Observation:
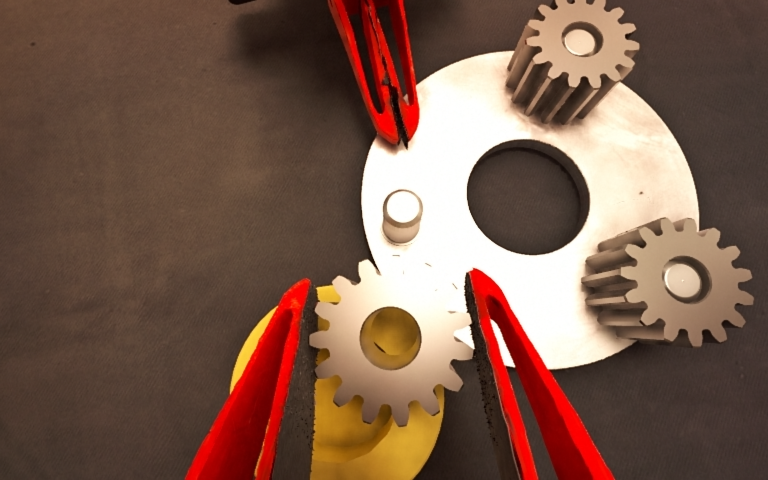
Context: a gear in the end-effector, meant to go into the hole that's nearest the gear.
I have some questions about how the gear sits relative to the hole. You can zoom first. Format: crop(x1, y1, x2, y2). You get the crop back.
crop(190, 70, 600, 480)
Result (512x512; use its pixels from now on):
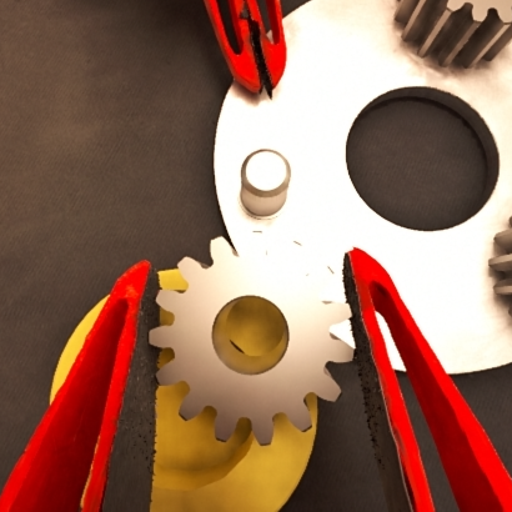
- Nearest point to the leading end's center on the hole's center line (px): (174, 413)
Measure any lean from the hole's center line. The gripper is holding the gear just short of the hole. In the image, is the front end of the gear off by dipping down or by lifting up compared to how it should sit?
up
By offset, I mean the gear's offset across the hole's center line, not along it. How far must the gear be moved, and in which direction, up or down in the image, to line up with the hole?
21 mm down
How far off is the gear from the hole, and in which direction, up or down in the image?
21 mm up
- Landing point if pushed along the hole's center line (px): (254, 324)
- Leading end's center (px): (255, 325)
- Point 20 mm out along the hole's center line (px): (169, 420)
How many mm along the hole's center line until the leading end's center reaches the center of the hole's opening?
Can't tell exactly from nearly end-on: roughly 9 to 24 mm. A side view would settle it.
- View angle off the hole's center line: 12.9 deg
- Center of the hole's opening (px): (182, 403)
